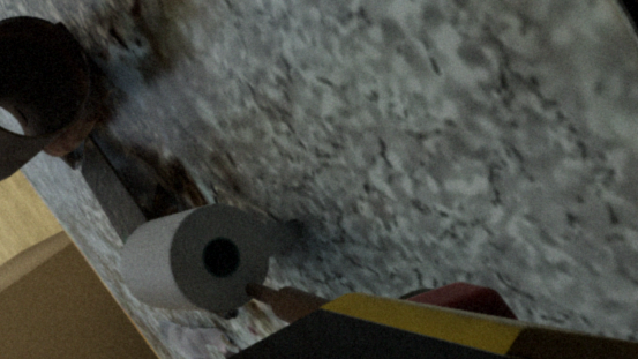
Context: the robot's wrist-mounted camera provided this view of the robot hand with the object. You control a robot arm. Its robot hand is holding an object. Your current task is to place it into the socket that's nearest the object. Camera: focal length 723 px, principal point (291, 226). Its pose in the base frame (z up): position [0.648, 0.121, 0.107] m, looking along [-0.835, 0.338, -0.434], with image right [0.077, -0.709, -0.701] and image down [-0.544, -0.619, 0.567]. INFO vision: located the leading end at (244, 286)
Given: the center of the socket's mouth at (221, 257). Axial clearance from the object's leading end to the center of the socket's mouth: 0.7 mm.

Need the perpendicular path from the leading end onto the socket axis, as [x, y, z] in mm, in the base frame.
[6.9, 9.6, 0.7]

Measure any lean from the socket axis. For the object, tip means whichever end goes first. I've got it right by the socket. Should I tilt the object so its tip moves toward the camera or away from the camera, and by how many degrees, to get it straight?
Tip toward the camera, 3°

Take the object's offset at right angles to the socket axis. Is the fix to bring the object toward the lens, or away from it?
Toward the lens, 7.1 mm.

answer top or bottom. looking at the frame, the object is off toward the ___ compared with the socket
bottom

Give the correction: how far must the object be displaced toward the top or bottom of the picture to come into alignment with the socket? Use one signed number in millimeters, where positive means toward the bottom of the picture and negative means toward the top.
-9.5 mm

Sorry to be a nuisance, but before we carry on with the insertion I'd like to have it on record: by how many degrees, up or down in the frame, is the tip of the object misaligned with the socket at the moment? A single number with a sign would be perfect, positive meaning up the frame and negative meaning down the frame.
+9°

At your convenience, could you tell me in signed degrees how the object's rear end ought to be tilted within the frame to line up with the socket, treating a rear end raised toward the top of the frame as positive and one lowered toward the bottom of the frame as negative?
+9°

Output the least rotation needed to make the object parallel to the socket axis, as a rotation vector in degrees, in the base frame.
[4, 6, 5]

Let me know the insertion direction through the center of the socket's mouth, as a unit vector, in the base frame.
[-0.81, 0.59, 0.00]

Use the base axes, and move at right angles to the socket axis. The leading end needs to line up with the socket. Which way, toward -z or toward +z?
+z
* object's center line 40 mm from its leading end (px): (300, 308)
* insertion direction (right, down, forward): [-0.48, 0.08, 0.87]
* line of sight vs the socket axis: 23 deg
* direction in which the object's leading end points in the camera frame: [-0.43, -0.07, 0.90]
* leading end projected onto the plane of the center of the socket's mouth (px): (243, 286)
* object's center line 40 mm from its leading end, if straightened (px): (307, 285)
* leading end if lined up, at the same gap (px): (222, 257)
